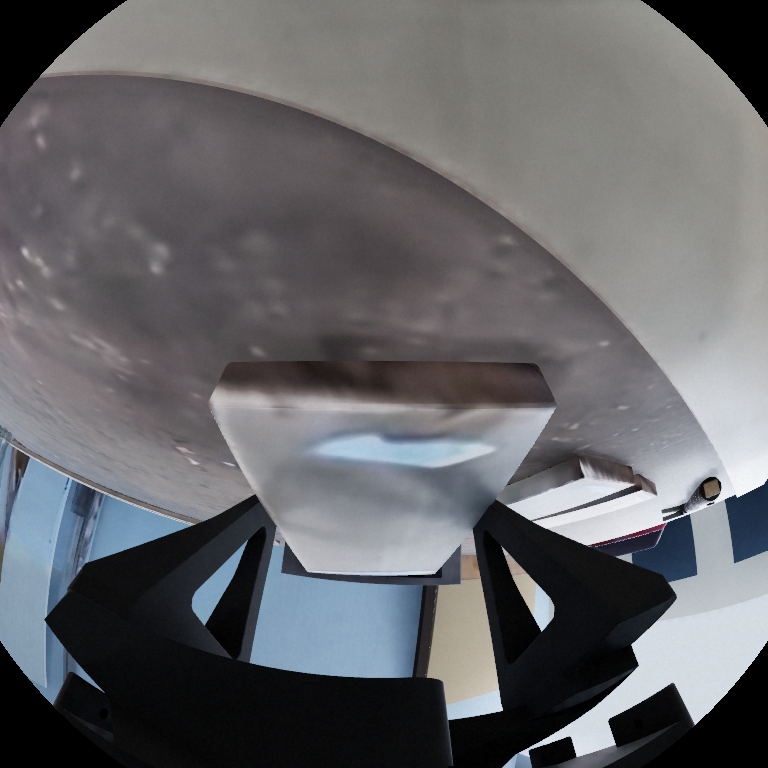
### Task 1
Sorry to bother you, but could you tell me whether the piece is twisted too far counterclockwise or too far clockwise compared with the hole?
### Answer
Counterclockwise
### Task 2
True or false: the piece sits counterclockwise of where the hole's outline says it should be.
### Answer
True.
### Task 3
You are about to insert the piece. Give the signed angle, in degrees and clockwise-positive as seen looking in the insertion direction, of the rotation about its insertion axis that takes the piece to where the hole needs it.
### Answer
+2°
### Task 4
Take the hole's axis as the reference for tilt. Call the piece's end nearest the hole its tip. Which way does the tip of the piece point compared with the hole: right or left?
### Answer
Right
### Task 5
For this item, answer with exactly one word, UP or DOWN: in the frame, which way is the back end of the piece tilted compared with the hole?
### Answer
UP
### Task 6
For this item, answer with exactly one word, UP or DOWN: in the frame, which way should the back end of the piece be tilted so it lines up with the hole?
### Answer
DOWN
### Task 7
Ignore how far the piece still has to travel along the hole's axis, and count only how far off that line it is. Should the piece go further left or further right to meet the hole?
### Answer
right
